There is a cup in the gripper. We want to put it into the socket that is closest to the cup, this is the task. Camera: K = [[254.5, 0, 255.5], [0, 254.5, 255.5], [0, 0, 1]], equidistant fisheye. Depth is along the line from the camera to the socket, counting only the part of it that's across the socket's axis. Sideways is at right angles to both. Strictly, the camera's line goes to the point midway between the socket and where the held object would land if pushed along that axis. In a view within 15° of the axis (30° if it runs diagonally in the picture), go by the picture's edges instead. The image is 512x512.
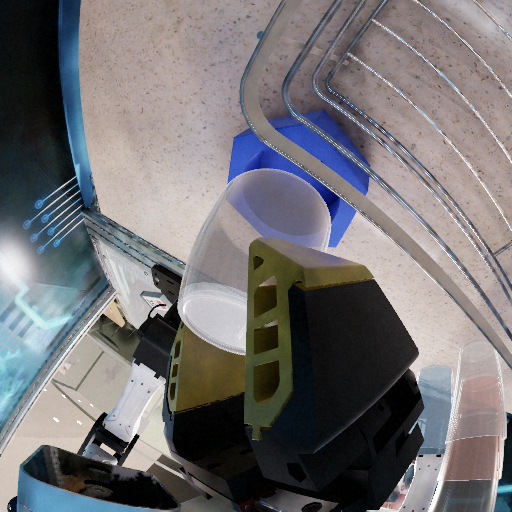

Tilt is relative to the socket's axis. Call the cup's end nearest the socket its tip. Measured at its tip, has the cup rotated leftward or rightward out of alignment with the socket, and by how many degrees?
Leftward, 6°
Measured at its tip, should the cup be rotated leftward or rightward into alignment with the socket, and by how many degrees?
Rightward, 6°
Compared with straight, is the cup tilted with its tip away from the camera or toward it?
It's tilted with its tip away from the camera.
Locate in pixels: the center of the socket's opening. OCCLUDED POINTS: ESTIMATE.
[288, 194]
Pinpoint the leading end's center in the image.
[272, 222]
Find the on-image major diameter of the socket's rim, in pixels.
102 px
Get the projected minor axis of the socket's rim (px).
84 px
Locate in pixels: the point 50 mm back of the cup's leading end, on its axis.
[248, 279]
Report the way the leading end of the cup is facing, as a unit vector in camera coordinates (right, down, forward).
[0.29, -0.66, 0.70]
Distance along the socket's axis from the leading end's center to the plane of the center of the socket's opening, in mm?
35.6 mm
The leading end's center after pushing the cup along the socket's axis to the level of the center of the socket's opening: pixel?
[289, 195]
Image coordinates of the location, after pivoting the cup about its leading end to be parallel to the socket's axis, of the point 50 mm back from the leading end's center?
[237, 278]
